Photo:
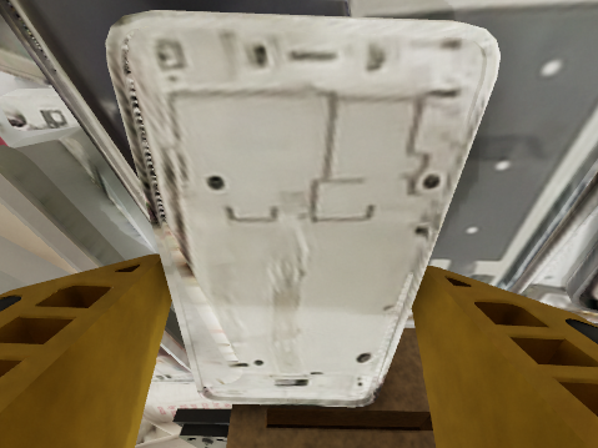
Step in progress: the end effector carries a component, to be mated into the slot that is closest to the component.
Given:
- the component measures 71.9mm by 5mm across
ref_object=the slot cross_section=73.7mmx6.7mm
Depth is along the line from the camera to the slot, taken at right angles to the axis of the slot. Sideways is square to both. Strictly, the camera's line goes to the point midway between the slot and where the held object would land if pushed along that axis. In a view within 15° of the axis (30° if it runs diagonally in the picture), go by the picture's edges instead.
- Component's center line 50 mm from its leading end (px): (290, 327)
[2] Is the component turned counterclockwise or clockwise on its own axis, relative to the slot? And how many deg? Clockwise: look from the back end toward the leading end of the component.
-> 0°
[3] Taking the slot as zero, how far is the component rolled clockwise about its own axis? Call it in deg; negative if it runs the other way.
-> 0
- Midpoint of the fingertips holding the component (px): (293, 269)
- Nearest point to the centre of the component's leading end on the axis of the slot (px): (354, 412)
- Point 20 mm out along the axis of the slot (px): (358, 402)
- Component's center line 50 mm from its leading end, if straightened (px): (291, 342)
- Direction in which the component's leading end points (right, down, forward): [-0.03, 0.85, 0.53]
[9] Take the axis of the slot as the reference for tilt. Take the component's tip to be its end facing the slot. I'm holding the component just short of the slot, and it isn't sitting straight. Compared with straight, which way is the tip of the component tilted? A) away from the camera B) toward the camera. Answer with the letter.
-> B
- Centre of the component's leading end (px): (287, 398)
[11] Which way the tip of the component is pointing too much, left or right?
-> It points too much to the right.
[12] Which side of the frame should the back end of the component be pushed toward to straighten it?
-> Right
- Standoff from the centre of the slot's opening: 8.7 mm
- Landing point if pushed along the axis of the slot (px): (287, 405)
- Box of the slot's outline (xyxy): [264, 408, 439, 431]
